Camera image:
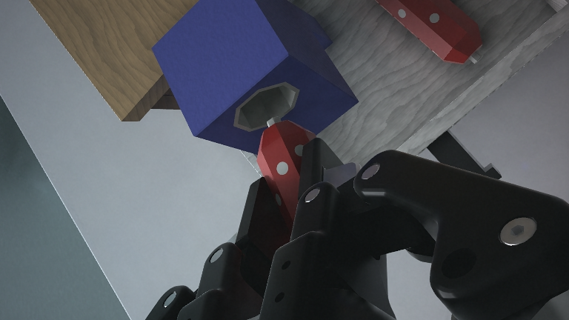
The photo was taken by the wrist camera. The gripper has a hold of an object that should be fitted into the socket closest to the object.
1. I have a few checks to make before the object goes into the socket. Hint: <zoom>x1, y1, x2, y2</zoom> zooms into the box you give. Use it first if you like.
<zoom>180, 30, 340, 190</zoom>
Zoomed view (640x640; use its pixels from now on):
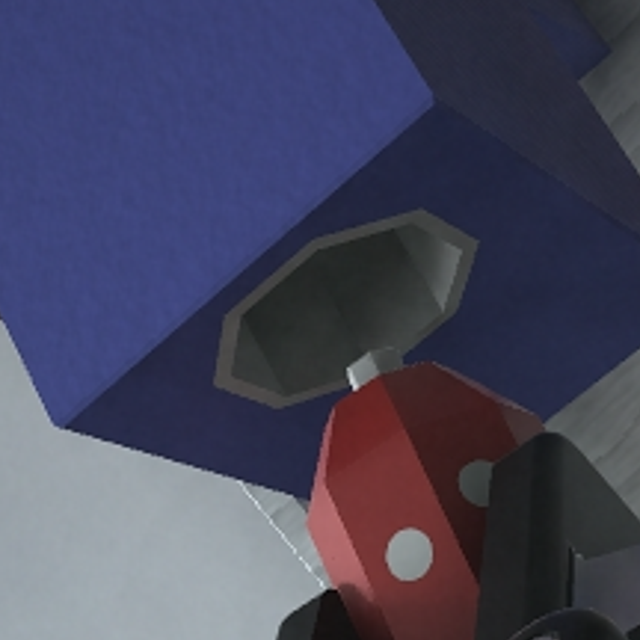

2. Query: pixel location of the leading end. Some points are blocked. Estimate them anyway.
(371, 361)

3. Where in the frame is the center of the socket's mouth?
(346, 313)

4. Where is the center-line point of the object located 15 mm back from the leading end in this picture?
(435, 498)

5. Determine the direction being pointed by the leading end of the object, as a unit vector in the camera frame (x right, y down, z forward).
[-0.40, -0.86, 0.31]

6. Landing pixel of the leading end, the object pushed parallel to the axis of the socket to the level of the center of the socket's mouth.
(352, 327)

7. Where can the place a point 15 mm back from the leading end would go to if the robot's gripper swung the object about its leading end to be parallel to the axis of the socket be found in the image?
(443, 488)

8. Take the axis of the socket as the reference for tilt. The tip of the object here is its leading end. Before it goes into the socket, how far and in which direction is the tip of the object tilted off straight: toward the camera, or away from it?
5° toward the camera

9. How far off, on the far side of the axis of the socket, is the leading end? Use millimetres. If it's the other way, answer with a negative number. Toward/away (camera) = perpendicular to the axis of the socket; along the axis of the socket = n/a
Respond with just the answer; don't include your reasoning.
2.8

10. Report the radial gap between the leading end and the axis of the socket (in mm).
2.9
